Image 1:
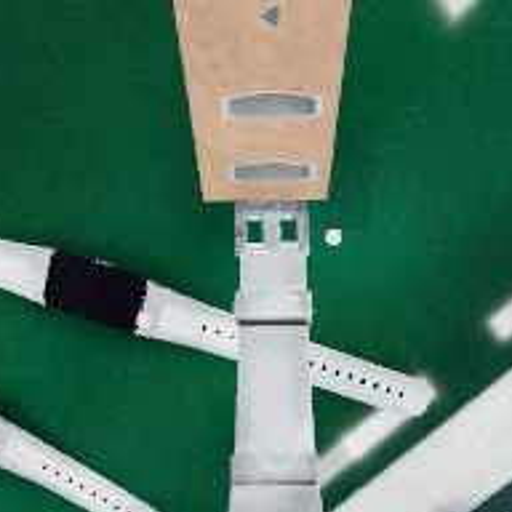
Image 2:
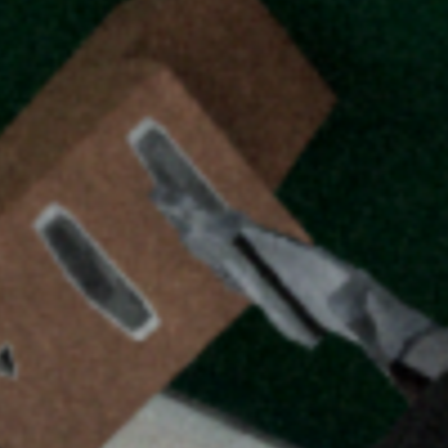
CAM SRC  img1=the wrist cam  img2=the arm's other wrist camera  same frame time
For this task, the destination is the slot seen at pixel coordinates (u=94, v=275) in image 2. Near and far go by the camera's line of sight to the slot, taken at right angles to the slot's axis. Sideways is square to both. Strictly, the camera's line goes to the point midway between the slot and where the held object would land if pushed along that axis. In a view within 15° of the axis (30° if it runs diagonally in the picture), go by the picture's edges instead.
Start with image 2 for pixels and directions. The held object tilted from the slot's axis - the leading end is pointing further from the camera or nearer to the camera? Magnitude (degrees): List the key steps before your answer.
If it were straight, the held object would be seen about 19° from end-on
It's seen about 20° from end-on
Its rear end leans 20 - 19 = 1° further from the camera, so its leading end points nearer to the camera
Answer: 1 degree nearer
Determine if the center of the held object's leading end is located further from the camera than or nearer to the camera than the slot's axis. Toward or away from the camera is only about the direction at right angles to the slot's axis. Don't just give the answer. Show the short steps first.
Image 2: leading end at [190, 237], slot at [94, 275]
Image 1: leading end at [271, 201], slot at [272, 105]
Let g be the gap along the axis, d the offset away from image 2's camera, and s the offset downward in image 2
s ≈ -12.7 mm
In image 2 it looks 9.0 mm out along the axis: 0.28 g + 0.96 d + 0.08 s = 9.0
In image 1 it looks 22.2 mm out along the axis: 0.6 g + 0.23 d - 0.77 s = 22.2
Solving: g = 18.8 mm, d = 4.9 mm
Answer: further
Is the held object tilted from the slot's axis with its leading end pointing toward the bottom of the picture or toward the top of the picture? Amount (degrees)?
1 degree up
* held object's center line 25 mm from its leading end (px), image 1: [270, 274]
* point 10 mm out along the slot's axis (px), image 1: [272, 132]
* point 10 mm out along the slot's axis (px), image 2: [109, 285]
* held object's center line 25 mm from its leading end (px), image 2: [245, 266]
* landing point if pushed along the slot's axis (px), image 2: [157, 222]
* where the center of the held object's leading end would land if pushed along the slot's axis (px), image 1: [269, 150]
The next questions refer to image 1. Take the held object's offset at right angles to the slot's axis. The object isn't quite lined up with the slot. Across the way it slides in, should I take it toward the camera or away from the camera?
toward
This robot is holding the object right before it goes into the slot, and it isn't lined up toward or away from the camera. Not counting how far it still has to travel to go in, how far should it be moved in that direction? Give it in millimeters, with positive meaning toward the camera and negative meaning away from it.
+13.6 mm
